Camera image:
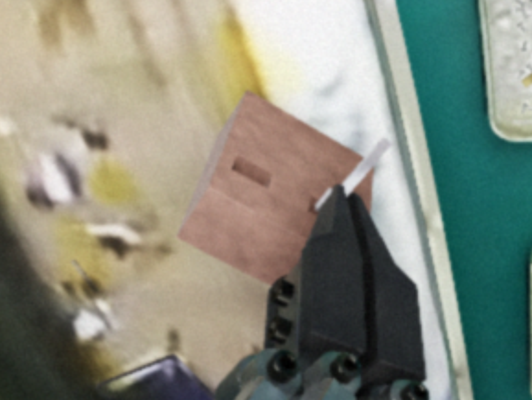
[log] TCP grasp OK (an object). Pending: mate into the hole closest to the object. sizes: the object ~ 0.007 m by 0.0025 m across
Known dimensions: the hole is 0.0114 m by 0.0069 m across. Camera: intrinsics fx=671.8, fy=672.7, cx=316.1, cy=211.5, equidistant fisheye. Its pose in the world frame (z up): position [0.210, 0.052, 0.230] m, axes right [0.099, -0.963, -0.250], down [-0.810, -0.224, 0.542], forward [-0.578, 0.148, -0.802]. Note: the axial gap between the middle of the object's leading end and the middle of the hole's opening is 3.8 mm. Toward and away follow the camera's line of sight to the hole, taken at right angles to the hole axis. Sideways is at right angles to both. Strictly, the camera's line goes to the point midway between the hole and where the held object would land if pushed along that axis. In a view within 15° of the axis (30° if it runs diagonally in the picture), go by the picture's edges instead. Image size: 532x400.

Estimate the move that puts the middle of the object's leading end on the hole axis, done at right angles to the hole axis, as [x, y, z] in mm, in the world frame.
[-0.4, -0.9, -5.3]
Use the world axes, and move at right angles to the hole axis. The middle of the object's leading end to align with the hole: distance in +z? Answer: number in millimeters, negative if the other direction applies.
-5
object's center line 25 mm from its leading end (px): (381, 150)
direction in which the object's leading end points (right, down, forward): [-0.54, 0.63, 0.56]
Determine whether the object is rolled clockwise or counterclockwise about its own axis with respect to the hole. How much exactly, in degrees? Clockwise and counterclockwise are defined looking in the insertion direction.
Hard to tell from this view: probably between 0° and 30° counterclockwise. I'd look again from closer, or from another side.
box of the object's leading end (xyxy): [315, 204, 337, 220]
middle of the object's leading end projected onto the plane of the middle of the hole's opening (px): (319, 221)
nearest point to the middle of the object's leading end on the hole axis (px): (333, 204)
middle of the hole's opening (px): (326, 212)
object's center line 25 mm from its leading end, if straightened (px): (379, 150)
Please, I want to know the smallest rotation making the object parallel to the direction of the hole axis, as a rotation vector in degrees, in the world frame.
[-1, -1, 1]
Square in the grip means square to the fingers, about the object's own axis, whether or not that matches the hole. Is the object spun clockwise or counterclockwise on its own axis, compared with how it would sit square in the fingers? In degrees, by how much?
Hard to tell from this view: probably between 8° clockwise and 22° counterclockwise. A closer look or another angle would help.
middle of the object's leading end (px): (326, 212)
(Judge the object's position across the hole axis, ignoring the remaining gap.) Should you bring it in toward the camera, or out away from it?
Out away from it
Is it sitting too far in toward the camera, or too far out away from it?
Too far in toward the camera
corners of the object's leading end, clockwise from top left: (315, 204), (337, 214), (337, 220), (315, 210)
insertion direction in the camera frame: [-0.52, 0.62, 0.58]
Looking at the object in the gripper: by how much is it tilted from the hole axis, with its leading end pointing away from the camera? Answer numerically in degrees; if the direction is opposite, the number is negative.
-2
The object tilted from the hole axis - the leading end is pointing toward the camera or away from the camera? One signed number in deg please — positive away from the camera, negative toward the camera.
-2
